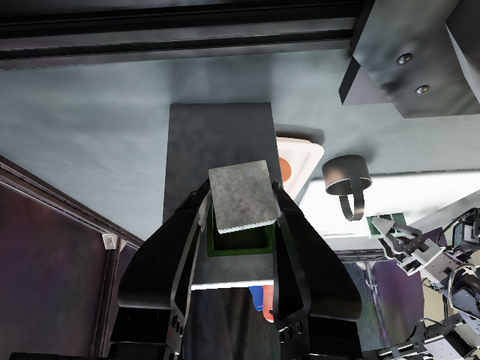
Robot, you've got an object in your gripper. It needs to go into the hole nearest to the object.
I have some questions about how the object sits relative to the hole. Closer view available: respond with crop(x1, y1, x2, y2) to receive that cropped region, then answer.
crop(190, 140, 320, 270)
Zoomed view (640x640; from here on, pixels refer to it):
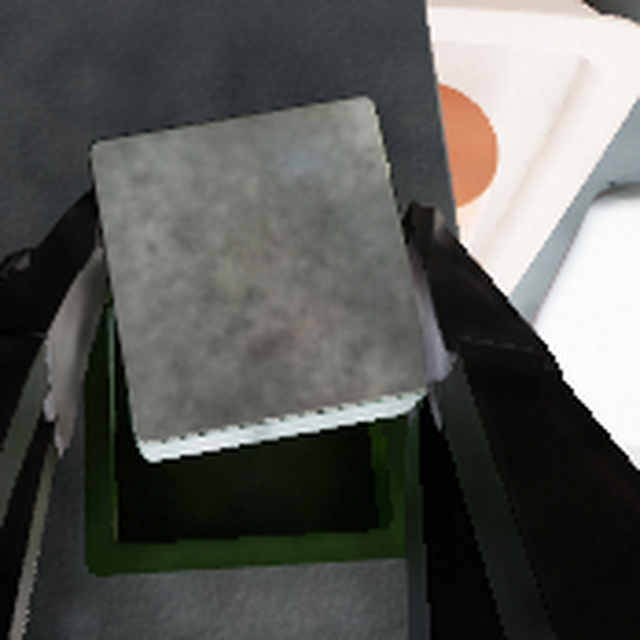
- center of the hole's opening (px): (245, 395)
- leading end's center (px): (252, 298)
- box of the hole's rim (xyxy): [107, 259, 394, 545]
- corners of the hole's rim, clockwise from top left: (107, 270), (364, 259), (394, 529), (112, 545)
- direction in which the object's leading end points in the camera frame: [-0.03, 0.28, 0.96]
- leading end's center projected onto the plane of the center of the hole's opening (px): (249, 322)

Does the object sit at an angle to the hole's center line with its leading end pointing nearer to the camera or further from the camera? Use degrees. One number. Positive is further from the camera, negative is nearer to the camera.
+9

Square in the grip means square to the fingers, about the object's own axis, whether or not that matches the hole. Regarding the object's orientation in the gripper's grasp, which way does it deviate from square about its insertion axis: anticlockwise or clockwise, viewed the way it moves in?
Anticlockwise

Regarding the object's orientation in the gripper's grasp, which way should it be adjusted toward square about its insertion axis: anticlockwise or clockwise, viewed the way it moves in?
Clockwise

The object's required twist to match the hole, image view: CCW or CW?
CW

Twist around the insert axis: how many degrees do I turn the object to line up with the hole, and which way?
7°, clockwise

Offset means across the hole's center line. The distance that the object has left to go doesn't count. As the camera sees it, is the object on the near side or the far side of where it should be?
the far side

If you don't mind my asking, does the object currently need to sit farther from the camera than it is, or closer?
closer
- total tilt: 9°
